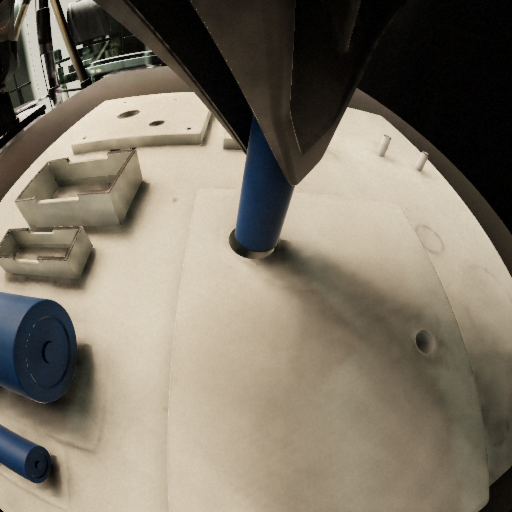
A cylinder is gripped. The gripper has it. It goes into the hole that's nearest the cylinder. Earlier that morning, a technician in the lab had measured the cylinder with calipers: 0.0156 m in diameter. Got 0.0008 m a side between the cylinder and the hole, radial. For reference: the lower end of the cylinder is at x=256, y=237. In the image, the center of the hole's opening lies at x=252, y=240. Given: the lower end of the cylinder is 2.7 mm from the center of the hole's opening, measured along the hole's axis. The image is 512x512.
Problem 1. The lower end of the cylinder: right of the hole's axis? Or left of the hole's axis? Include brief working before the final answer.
Leading end at x=256, y=237, hole at x=252, y=240
Gap along the axis ≈ 2.7 mm
Pushed straight in, it lands at x=255, y=242
Its miss has a component of 3.4 px right
Scale that way ≈ 2.74 px/mm
Offset = 3.4 / 2.74 = 1.2 mm
So: Right

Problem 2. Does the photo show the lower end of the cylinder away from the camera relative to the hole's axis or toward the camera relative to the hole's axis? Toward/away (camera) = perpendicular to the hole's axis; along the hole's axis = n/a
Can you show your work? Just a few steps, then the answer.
Leading end at x=256, y=237, hole at x=252, y=240
Gap along the axis ≈ 2.7 mm
Pushed straight in, it lands at x=255, y=242
Its miss has a component of 1.9 px toward the camera
Scale that way ≈ 2.04 px/mm
Offset = 1.9 / 2.04 = 0.9 mm
So: Toward

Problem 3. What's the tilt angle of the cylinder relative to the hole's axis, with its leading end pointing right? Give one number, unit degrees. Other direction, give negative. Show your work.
Leading end at x=256, y=237
30 mm back along its center line: x=273, y=161
If it were straight, that would be at x=266, y=163
The difference has a component of 6.5 px right
At about 3.61 px/mm, that's 6.5 / 3.61 = 1.8 mm
Its top leans asin(1.8 / 30) = 3° that way, so its leading end points left
So: -3

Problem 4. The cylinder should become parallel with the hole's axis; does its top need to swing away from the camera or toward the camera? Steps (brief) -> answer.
If it were straight, the cylinder would be seen about 43° from end-on
It's seen about 48° from end-on
Its top leans 48 - 43 = 5° away from the camera, so its leading end points toward the camera
So: Toward
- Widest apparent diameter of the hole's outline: 47 px
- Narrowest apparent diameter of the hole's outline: 35 px
